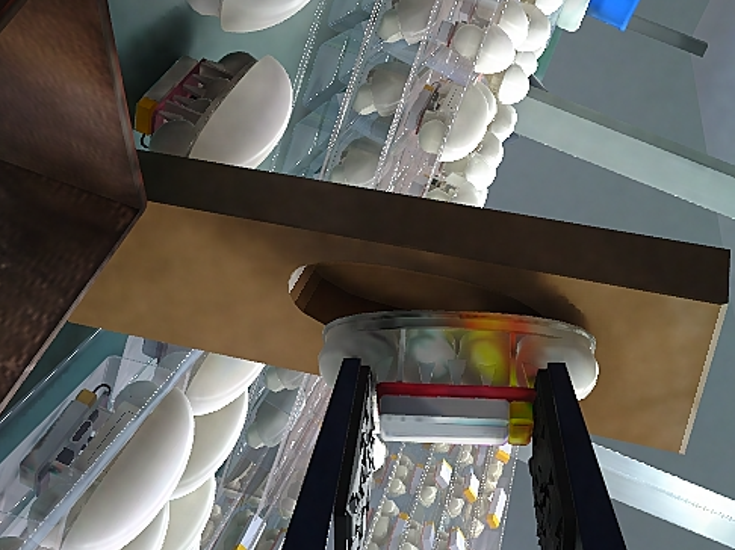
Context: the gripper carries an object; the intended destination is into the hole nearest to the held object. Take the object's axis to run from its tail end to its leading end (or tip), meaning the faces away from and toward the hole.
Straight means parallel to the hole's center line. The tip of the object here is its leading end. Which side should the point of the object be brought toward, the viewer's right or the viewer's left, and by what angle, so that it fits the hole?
The viewer's right, 15°

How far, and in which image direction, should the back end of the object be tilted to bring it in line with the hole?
15° to the left

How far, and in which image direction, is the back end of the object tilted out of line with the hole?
15° to the right

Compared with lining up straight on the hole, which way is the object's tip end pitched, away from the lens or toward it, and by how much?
Toward the lens, 10°

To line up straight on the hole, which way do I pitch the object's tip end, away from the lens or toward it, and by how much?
Away from the lens, 10°

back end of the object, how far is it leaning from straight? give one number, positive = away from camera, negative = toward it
+10°

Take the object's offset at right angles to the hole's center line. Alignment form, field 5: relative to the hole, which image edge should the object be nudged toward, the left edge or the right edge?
Left edge

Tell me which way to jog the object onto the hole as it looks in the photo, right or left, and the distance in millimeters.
Left, 11.1 millimeters

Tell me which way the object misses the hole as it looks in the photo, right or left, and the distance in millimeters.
Right, 11.1 millimeters

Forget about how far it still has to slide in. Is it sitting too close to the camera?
Yes

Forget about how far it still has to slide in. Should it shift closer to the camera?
No
